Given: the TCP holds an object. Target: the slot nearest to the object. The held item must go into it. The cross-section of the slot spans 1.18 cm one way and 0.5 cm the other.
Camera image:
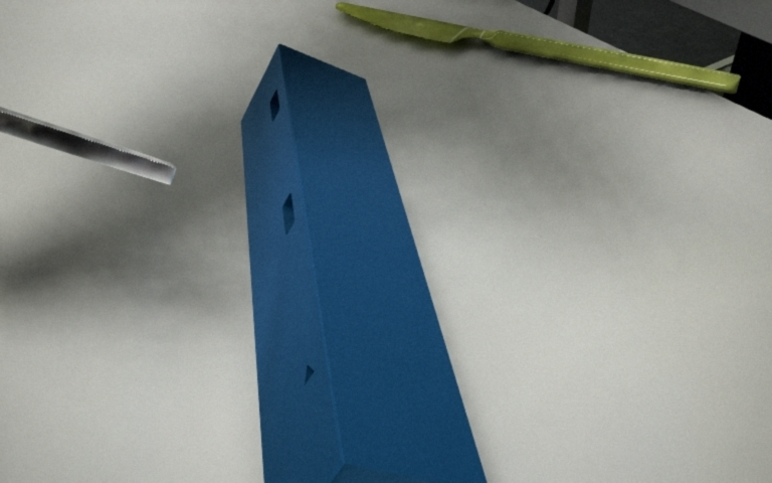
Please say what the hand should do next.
Roll the object 27.1 degrees clockwise, as seen from its back end. Then guide it straight in.
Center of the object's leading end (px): (172, 174)
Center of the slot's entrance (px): (288, 213)
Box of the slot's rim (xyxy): [282, 191, 294, 237]
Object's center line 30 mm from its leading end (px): (31, 128)
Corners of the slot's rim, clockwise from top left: (290, 191), (294, 221), (285, 237), (282, 206)
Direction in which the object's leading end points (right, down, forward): [0.87, 0.28, 0.39]
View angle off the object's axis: 81.2 degrees
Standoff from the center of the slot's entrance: 28.1 mm
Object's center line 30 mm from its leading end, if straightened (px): (31, 127)
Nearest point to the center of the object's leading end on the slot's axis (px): (172, 175)
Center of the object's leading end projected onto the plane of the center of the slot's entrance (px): (289, 212)
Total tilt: 1.1 degrees
